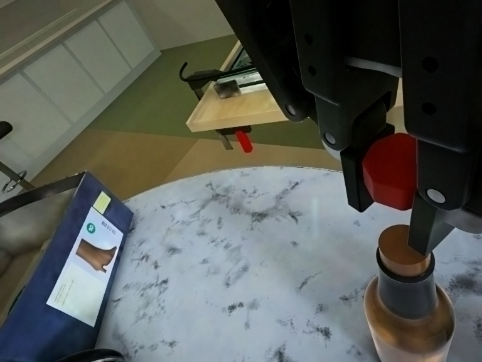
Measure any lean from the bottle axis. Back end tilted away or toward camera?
toward

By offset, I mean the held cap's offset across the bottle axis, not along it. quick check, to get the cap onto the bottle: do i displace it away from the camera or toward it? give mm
toward the camera, 4.3 mm
